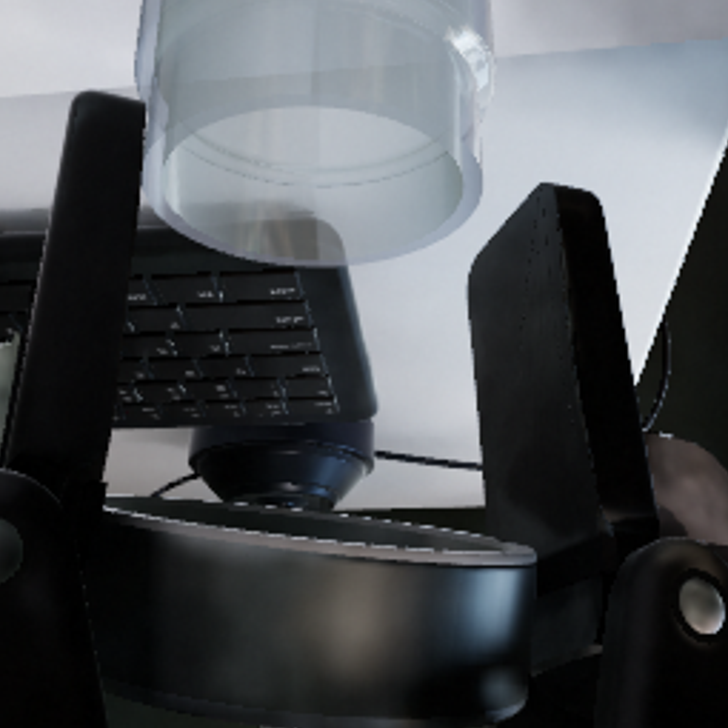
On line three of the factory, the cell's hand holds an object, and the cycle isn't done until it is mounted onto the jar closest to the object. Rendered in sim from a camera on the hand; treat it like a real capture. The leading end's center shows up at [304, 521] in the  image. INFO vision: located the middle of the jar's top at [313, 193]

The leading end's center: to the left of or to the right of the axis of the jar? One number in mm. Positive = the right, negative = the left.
0
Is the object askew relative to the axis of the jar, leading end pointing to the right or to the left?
Right
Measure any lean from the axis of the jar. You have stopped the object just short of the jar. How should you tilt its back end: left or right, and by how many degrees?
Right, 5.7°
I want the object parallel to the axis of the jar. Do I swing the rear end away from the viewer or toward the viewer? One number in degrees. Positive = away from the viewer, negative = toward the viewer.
-16.4
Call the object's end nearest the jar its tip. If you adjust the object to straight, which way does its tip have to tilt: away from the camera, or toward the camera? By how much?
Away from the camera, 16.4 degrees
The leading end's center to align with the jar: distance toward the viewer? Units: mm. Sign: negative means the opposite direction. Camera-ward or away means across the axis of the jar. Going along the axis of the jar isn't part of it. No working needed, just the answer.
-1
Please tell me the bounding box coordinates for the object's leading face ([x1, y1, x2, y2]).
[67, 494, 537, 555]
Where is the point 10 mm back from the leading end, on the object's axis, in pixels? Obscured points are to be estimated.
[291, 630]
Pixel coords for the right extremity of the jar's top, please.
[482, 197]
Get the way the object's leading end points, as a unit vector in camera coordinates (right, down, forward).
[0.11, -0.97, 0.21]
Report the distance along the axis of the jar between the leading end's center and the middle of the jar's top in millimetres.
37 mm
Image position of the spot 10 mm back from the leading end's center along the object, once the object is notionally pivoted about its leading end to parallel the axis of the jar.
[302, 631]
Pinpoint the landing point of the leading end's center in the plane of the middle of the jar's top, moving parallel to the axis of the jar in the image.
[312, 190]
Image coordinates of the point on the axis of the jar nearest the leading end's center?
[305, 523]
